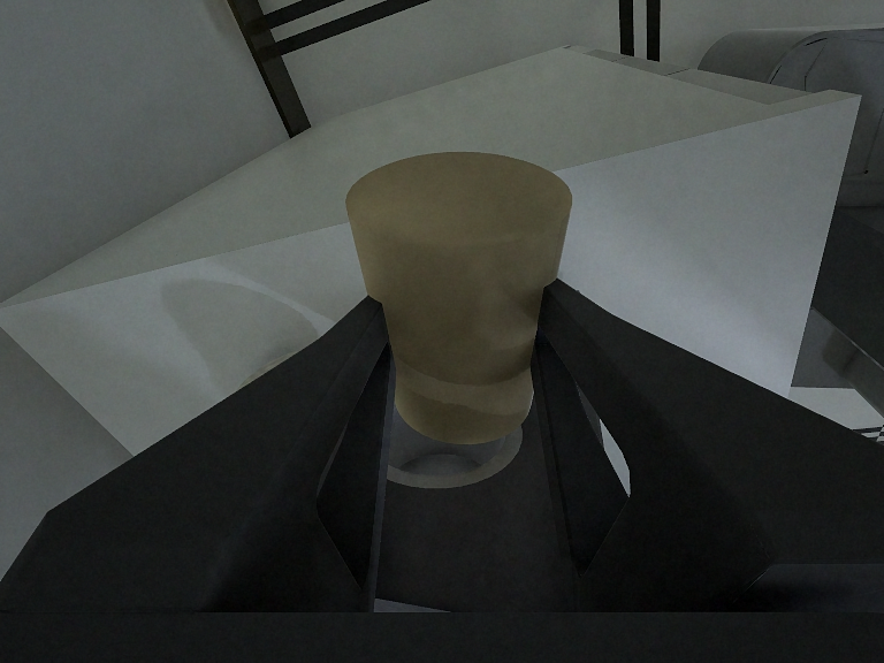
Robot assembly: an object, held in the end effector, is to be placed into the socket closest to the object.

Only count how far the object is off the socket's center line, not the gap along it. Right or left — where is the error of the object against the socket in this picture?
Right

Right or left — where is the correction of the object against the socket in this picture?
Left

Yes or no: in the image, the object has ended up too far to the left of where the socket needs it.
No

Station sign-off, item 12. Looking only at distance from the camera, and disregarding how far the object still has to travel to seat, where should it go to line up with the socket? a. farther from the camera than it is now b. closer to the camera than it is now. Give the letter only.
b

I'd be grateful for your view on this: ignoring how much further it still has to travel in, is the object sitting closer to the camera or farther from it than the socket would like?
farther

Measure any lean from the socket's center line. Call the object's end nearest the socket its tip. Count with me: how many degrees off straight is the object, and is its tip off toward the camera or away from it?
13 degrees, away from the camera.

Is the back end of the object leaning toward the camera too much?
Yes
